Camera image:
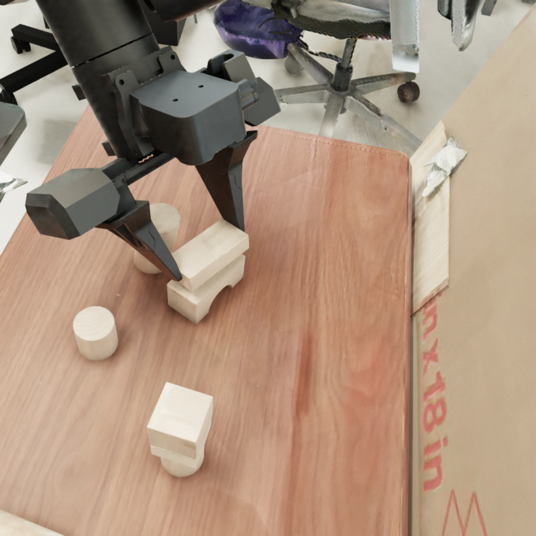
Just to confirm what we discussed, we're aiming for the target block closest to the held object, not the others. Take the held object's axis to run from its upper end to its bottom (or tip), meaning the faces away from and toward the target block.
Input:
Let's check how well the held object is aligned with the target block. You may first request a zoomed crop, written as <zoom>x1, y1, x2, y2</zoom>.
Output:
<zoom>120, 190, 280, 350</zoom>
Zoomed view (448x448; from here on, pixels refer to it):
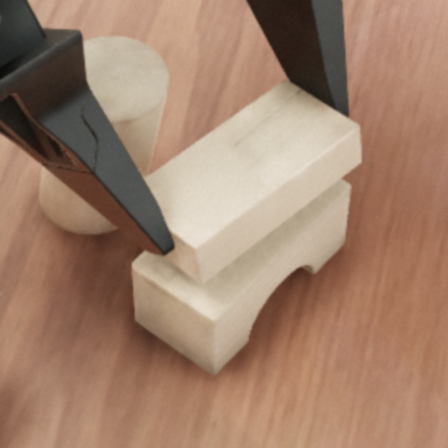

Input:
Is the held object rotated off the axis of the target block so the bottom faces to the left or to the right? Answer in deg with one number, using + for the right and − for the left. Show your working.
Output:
Bottom at [247, 196]
10 mm back along its center line: [244, 170]
If it were straight, that would be at [248, 173]
The difference has a component of 4.5 px to the left
At about 3.75 px/mm, that's 4.5 / 3.75 = 1.2 mm
Its upper end leans asin(1.2 / 10) = 7° that way, so its bottom points to the right
So: 7

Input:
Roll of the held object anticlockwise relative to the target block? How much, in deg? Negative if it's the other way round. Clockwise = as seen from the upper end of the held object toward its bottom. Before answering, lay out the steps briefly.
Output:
Across its bottom, its midline runs from [164, 258] to [325, 138]
Matched to the target block, that would run from [174, 264] to [315, 133]
So it's rolled about 7° clockwise
So: -7

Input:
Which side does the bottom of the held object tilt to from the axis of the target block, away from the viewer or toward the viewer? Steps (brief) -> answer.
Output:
If it were straight, the held object would be seen about 38° from end-on
It's seen about 44° from end-on
Its upper end leans 44 - 38 = 6° away from the viewer, so its bottom points toward the viewer
So: toward
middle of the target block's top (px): [244, 222]
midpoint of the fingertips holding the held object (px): [252, 182]
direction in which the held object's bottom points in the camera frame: [0.02, 0.68, 0.73]
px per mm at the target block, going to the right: 3.6
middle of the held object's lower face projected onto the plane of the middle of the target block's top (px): [246, 222]
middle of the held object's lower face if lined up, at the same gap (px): [245, 196]
